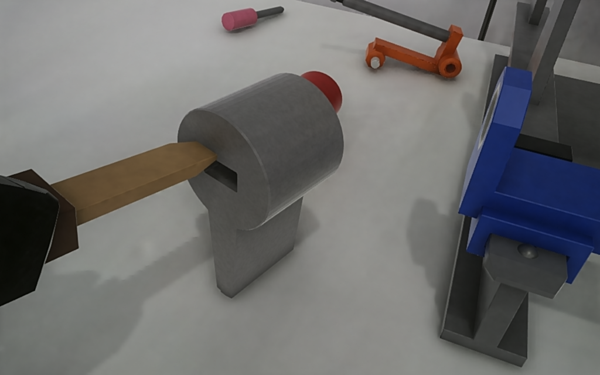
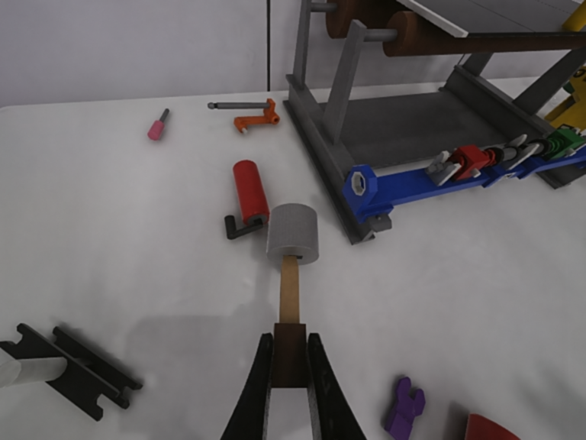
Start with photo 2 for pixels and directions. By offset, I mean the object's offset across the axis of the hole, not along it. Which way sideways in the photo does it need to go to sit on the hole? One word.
right
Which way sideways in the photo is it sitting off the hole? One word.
left
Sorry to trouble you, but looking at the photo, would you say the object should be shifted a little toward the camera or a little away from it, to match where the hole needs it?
away
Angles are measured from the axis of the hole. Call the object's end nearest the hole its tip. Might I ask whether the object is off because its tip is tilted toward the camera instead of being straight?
No
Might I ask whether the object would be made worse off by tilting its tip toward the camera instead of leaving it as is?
No
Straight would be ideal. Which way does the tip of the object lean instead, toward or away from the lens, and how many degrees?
Away from the lens, 7°
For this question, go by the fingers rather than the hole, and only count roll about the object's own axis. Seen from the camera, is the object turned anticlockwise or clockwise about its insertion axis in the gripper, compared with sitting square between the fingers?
Clockwise
